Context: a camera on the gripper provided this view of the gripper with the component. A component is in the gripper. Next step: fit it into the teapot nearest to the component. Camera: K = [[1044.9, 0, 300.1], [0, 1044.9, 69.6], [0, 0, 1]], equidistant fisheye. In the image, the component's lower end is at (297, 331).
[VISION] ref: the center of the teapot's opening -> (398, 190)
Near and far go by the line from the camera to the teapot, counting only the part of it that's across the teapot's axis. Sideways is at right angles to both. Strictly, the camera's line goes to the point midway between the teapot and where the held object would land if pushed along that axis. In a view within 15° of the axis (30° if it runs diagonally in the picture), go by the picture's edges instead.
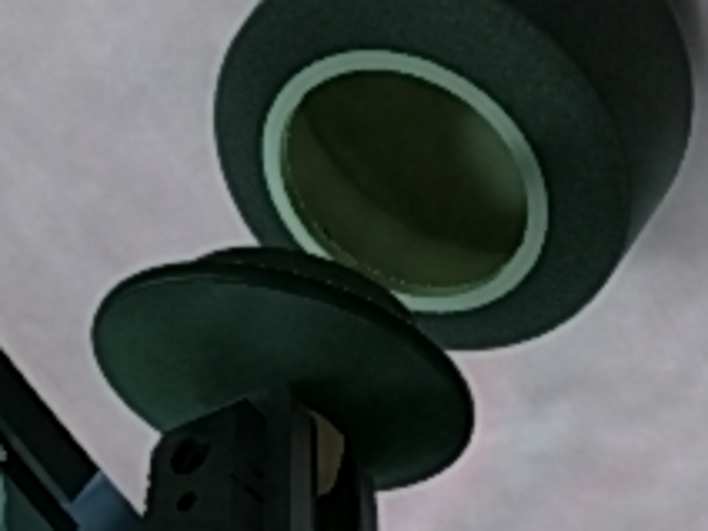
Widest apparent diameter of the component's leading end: 264 px
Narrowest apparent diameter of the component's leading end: 144 px
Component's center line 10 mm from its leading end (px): (281, 382)
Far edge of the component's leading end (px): (254, 383)
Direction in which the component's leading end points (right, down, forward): [0.25, -0.64, 0.73]
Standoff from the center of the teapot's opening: 42 mm
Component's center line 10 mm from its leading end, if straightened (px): (268, 371)
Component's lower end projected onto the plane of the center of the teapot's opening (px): (398, 191)

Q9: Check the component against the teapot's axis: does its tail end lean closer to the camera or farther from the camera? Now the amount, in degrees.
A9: Farther, 6°
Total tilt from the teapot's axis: 16°
